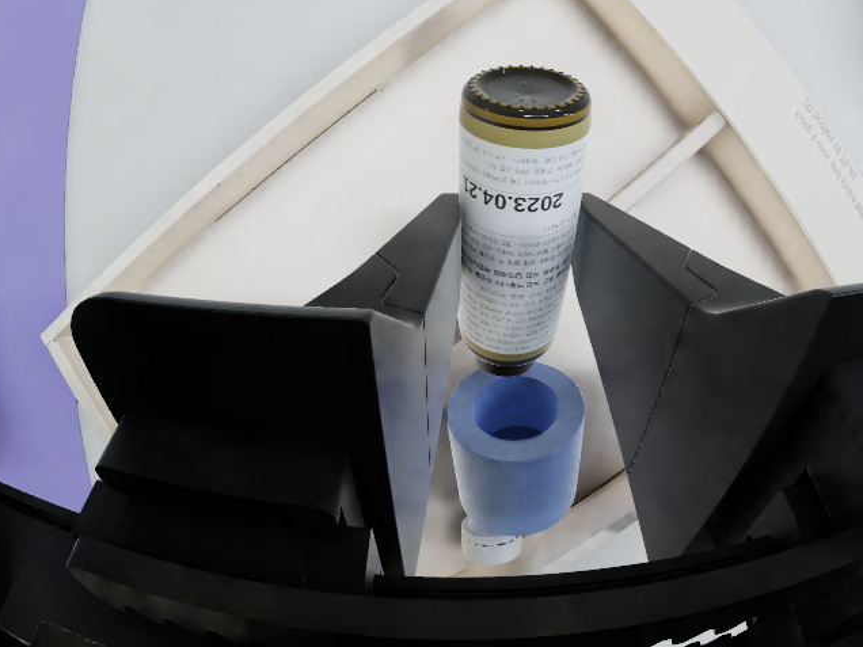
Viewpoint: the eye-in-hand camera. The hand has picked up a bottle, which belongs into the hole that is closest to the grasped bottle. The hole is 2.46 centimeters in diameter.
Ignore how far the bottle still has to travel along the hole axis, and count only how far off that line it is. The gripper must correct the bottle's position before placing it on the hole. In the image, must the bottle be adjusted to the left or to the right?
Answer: To the right

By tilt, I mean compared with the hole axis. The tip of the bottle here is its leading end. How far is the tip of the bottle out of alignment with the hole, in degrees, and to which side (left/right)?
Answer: 6 degrees, left

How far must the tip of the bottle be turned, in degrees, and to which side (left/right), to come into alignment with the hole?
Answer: 6 degrees, right

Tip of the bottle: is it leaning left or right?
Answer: Left.

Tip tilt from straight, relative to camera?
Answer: 8° away from the camera.

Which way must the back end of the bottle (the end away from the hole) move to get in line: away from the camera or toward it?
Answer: Away from the camera

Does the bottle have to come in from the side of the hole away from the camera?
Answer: No

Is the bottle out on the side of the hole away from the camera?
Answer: No

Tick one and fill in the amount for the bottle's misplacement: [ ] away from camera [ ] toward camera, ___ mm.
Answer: Toward camera, 2.4 mm
